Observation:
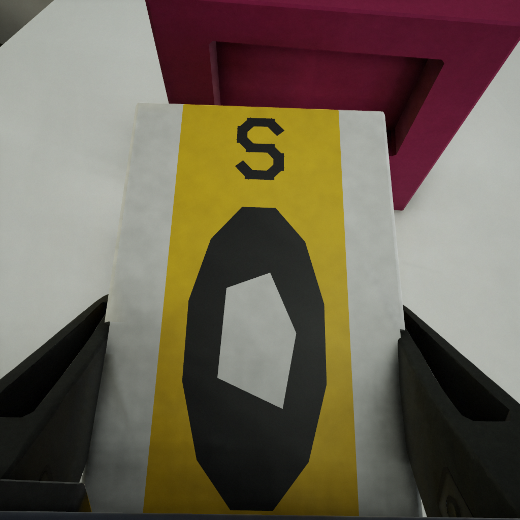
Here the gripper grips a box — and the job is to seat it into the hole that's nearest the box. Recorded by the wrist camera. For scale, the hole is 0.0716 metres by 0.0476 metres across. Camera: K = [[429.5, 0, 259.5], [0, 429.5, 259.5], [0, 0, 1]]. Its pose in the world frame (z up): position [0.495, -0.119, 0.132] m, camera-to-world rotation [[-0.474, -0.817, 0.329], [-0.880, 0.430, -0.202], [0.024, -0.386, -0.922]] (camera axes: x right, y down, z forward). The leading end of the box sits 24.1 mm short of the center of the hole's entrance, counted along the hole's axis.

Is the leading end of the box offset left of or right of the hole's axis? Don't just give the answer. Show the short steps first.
Leading end at (259, 150), hole at (315, 106)
Gap along the axis ≈ 24.1 mm
Pushed straight in, it lands at (264, 92)
Its miss has a component of 51.6 px left
Scale that way ≈ 2.89 px/mm
Offset = 51.6 / 2.89 = 17.9 mm
Answer: left
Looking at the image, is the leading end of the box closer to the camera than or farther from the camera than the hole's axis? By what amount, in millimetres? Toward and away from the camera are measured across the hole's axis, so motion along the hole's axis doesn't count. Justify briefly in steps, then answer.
Leading end at (259, 150), hole at (315, 106)
Gap along the axis ≈ 24.1 mm
Pushed straight in, it lands at (264, 92)
Its miss has a component of 11.9 px closer to the camera
Scale that way ≈ 2.12 px/mm
Offset = 11.9 / 2.12 = 5.6 mm
Answer: closer, 5.6 mm
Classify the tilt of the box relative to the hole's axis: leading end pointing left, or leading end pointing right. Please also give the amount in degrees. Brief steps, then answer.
Leading end at (259, 150)
50 mm back along its center line: (255, 303)
If it were straight, that would be at (244, 300)
The difference has a component of 9.9 px right
At about 3.6 px/mm, that's 9.9 / 3.6 = 2.8 mm
Its rear end leans asin(2.8 / 50) = 3° that way, so its leading end points left
Answer: left, 3°
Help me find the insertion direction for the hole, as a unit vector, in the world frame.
[0.84, -0.54, 0.00]
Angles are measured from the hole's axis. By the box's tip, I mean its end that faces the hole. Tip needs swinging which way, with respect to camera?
Away from the camera.
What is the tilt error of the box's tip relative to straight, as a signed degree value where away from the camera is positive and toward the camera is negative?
-3°
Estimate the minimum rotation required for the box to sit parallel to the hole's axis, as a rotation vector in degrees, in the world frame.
[2, 2, -3]
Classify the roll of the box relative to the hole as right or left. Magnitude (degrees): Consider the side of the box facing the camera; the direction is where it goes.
0°
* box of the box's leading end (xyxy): [135, 99, 385, 188]
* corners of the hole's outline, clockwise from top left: (208, 40), (446, 60), (395, 156), (217, 141)
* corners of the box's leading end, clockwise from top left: (135, 99), (385, 108), (349, 188), (164, 182)
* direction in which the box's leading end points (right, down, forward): [0.02, -0.94, 0.34]
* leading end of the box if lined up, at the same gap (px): (313, 164)
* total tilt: 4°
